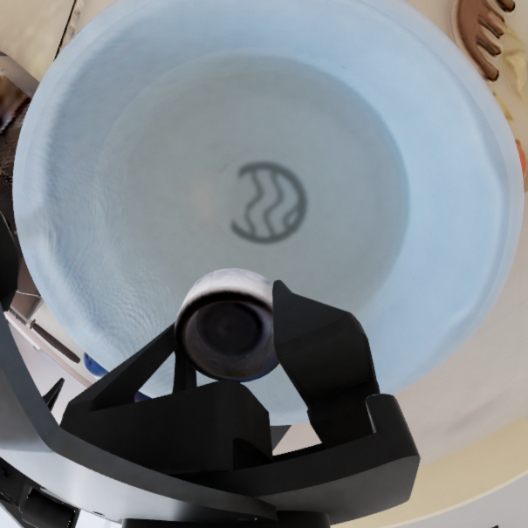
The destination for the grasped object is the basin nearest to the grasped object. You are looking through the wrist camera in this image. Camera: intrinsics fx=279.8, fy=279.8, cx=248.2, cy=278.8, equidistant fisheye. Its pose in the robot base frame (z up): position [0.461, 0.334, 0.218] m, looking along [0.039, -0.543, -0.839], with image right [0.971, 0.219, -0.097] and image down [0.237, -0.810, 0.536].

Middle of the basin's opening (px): (246, 263)
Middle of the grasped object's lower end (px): (234, 318)
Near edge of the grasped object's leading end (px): (245, 269)
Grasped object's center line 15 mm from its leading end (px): (231, 334)
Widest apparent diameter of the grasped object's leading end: 105 px
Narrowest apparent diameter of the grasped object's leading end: 92 px
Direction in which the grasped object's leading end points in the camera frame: [0.05, -0.36, 0.93]
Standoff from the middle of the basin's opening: 6 mm
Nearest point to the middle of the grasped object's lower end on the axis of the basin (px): (244, 269)
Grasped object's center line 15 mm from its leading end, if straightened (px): (230, 338)
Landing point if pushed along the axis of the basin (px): (236, 311)

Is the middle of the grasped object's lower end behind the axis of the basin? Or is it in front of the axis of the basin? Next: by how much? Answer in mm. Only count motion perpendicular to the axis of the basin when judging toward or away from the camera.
30 mm behind

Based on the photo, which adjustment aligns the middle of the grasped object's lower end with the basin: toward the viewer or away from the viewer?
Toward

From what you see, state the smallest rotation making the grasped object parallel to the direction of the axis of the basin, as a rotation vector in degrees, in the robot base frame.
[12, 0, 0]

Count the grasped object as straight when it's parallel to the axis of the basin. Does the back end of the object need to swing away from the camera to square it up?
Yes

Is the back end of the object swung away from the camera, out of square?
No

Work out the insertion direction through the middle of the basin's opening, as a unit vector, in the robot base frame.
[0.00, 0.00, -1.00]

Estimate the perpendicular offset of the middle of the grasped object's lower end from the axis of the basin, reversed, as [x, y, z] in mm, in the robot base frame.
[-1.3, 30.4, 0.0]

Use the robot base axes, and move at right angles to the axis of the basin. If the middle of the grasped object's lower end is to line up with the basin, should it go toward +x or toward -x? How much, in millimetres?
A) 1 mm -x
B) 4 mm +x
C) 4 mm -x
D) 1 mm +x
A
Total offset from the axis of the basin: 30 mm
